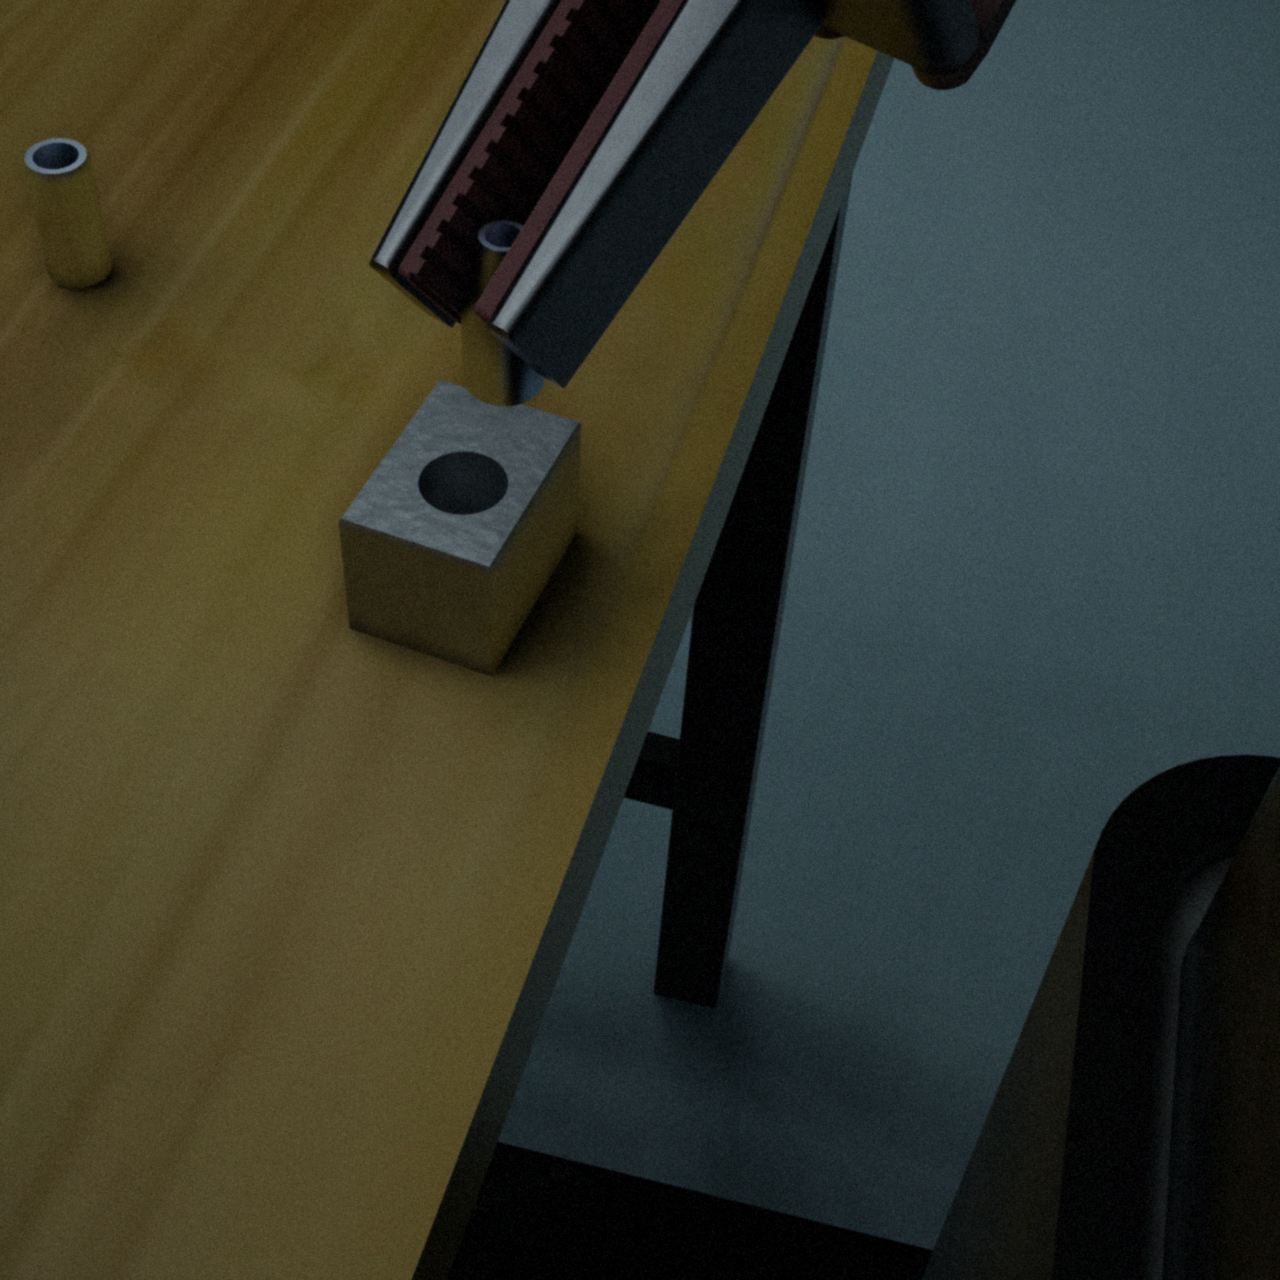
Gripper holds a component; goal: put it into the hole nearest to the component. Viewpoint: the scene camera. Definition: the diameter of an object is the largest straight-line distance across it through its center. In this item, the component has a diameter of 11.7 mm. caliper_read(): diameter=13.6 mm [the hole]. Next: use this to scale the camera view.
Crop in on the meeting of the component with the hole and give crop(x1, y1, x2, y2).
crop(250, 190, 670, 610)
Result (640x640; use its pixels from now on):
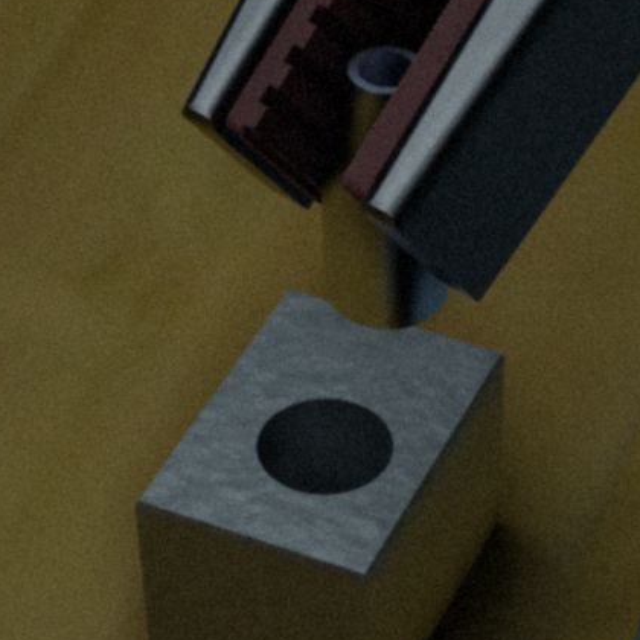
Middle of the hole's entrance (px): (325, 445)
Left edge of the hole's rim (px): (256, 446)
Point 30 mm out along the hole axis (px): (317, 212)
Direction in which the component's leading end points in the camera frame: [-0.05, 0.66, 0.75]
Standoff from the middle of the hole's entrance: 23.5 mm
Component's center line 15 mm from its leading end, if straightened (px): (386, 162)
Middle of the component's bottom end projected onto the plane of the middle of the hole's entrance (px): (388, 468)

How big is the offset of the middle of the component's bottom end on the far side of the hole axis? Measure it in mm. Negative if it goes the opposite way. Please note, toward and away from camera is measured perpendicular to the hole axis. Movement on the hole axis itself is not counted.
-3.3

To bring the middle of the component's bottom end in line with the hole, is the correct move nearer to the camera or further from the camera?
Further

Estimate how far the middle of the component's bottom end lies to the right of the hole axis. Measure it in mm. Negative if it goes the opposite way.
+6.3

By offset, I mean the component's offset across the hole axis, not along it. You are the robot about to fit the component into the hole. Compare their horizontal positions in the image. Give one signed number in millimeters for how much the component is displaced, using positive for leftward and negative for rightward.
-6.3 mm
